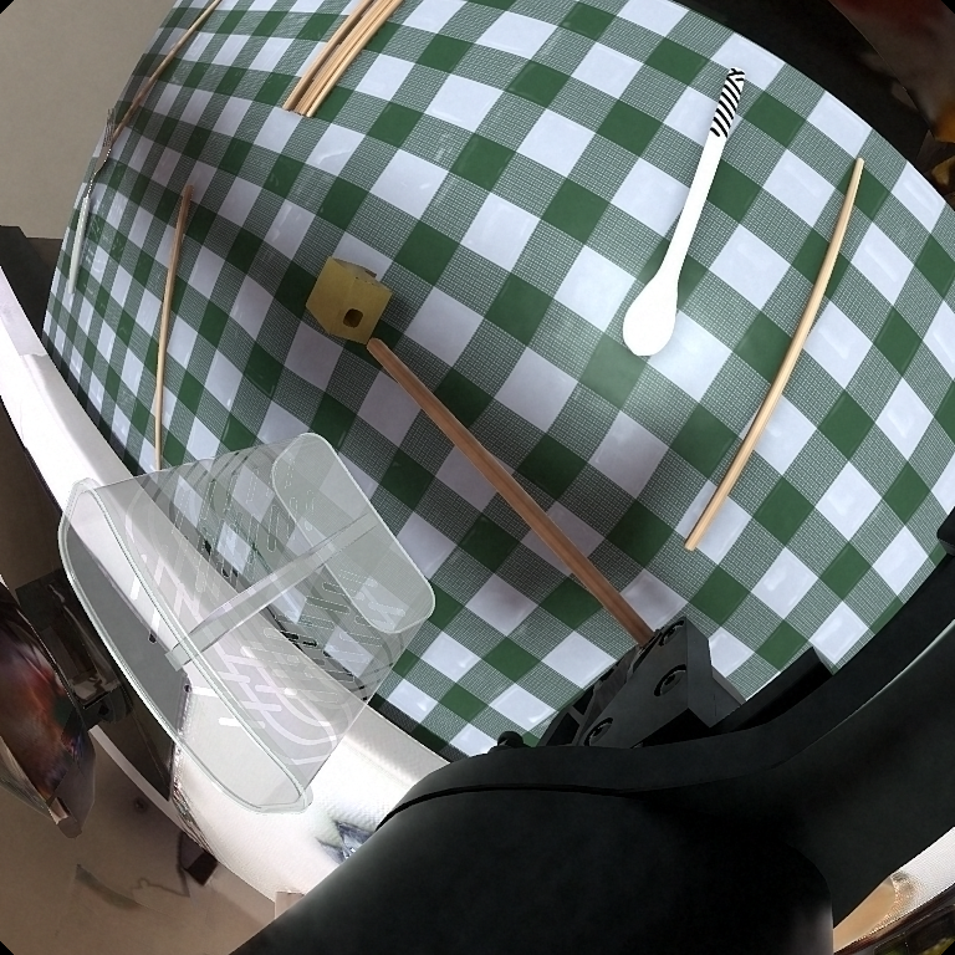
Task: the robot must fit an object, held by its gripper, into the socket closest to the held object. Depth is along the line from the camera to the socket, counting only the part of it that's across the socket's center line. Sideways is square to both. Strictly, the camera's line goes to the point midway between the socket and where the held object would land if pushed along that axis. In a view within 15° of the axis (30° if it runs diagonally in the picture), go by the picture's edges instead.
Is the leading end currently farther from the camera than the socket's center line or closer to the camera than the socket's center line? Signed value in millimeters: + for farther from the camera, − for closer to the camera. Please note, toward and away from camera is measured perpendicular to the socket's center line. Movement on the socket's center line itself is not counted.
+4
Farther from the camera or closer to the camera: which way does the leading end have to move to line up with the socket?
Closer
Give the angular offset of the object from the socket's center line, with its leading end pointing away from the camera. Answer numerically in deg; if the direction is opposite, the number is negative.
-12
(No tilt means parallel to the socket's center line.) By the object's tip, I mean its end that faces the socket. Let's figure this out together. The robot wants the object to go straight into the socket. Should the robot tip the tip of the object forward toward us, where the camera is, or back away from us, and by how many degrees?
Back away from us, 12 degrees.
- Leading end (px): [372, 342]
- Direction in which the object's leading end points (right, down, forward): [-0.63, -0.69, 0.36]
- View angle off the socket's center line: 31°
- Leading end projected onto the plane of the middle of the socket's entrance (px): [355, 325]
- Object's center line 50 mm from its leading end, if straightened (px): [427, 400]
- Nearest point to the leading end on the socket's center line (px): [370, 335]
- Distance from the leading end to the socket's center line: 4 mm
